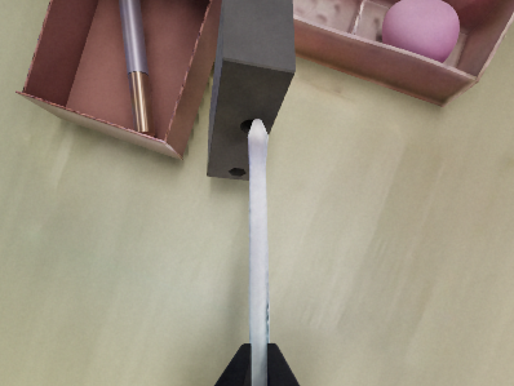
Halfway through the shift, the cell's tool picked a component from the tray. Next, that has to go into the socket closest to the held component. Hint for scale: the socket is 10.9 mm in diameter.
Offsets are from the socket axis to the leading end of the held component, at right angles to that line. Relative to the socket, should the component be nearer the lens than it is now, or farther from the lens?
Farther

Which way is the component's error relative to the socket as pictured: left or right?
Right

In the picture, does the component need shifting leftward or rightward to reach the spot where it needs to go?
It needs shifting leftward.

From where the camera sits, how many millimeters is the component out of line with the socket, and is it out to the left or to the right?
2.5 mm, to the right

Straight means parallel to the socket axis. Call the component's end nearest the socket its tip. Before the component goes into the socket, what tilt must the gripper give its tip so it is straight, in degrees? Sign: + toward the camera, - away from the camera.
+4.3°

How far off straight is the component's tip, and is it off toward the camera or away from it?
4.3°, away from the camera

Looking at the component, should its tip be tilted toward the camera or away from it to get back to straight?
toward
